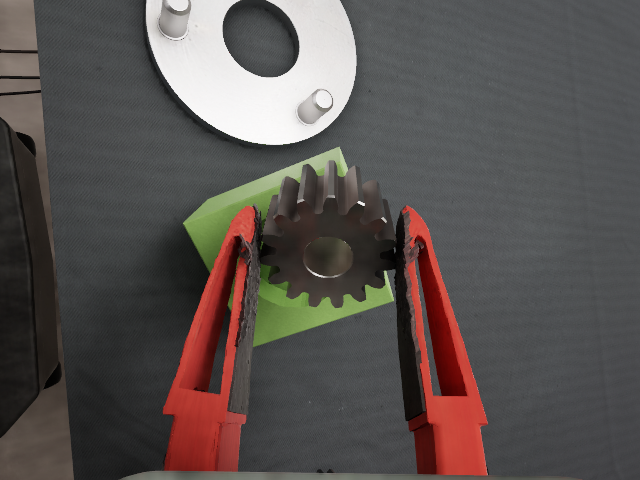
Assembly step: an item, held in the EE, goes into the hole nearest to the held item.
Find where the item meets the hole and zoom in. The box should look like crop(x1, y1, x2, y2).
crop(190, 20, 560, 390)
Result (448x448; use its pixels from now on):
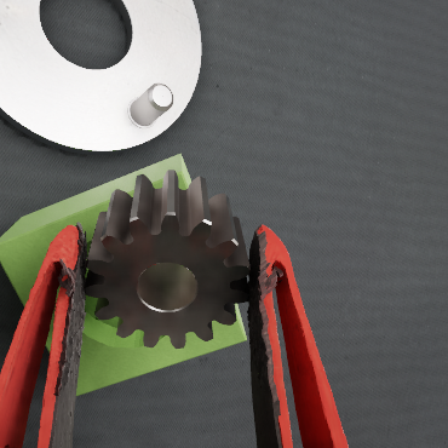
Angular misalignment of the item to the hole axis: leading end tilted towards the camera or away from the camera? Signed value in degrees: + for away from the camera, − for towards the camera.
-12
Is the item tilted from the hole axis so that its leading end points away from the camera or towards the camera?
towards
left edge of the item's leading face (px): (96, 226)
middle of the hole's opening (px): (124, 292)
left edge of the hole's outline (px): (61, 282)
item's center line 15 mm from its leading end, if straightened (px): (167, 254)
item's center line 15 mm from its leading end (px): (167, 264)
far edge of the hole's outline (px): (116, 347)
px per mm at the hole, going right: 2.7
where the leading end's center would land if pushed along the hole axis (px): (169, 211)
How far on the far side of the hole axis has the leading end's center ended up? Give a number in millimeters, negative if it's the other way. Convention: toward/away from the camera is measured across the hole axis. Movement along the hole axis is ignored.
-33.3
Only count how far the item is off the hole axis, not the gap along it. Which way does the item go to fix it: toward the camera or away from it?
Away from the camera, 33.3 mm.
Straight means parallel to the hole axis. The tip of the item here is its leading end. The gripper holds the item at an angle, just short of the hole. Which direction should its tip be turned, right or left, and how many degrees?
Right, 2 degrees
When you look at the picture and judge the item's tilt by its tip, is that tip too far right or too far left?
The tip is too far left.
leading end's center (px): (168, 236)
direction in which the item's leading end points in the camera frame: [0.03, -0.55, 0.83]
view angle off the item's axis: 30 degrees
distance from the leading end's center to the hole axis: 35.2 mm
